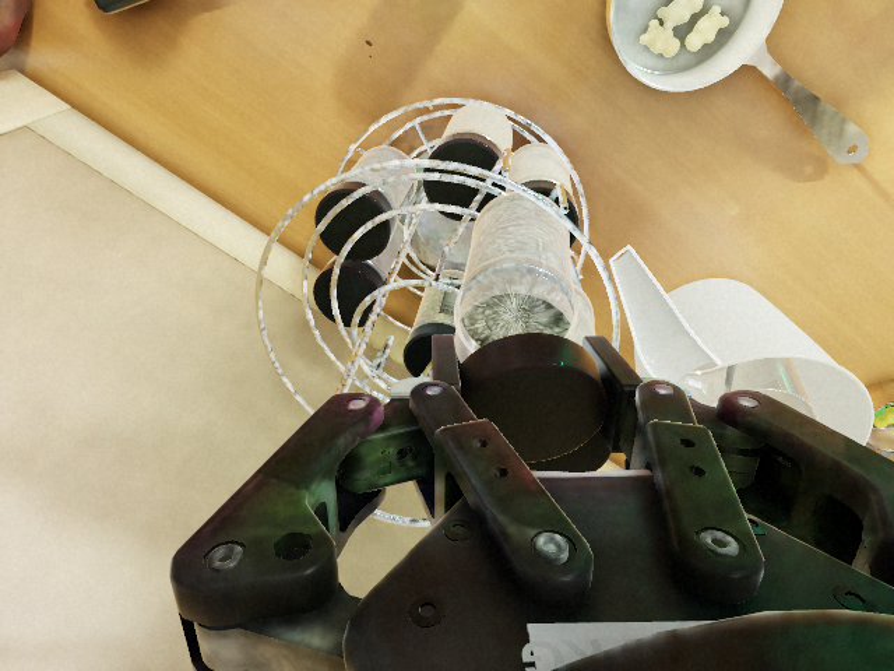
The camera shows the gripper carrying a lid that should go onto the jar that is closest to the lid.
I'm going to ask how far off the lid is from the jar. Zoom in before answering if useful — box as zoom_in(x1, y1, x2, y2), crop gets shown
zoom_in(390, 220, 660, 490)
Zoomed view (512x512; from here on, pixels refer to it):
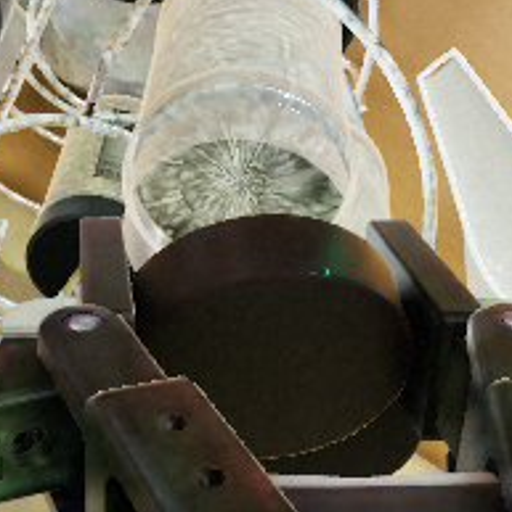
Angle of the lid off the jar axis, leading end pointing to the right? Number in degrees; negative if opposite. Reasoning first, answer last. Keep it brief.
Leading end at (255, 315)
10 mm back along its center line: (264, 363)
If it were straight, that would be at (254, 357)
The difference has a component of 10.5 px to the right
At about 6.57 px/mm, that's 10.5 / 6.57 = 1.6 mm
Its tail end leans asin(1.6 / 10) = 9° that way, so its leading end points to the left
Answer: -9
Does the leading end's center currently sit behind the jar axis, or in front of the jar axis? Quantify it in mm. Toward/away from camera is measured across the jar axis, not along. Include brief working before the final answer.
Leading end at (255, 315), jar at (238, 192)
Gap along the axis ≈ 30.6 mm
Pushed straight on, it lands at (258, 209)
Its miss has a component of 16.5 px away from the viewer
Scale that way ≈ 4.43 px/mm
Offset = 16.5 / 4.43 = 3.7 mm
Answer: 3.7 mm behind
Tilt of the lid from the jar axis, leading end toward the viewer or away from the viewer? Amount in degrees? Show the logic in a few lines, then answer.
Leading end at (255, 315)
10 mm back along its center line: (264, 363)
If it were straight, that would be at (254, 357)
The difference has a component of 5.7 px away from the viewer
At about 4.77 px/mm, that's 5.7 / 4.77 = 1.2 mm
Its tail end leans asin(1.2 / 10) = 7° that way, so its leading end points toward the viewer
Answer: 7° toward
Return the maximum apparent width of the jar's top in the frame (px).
238
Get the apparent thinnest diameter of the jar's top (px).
195
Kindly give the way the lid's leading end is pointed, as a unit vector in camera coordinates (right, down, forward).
[-0.03, -0.66, 0.75]
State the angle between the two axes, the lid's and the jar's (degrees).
12
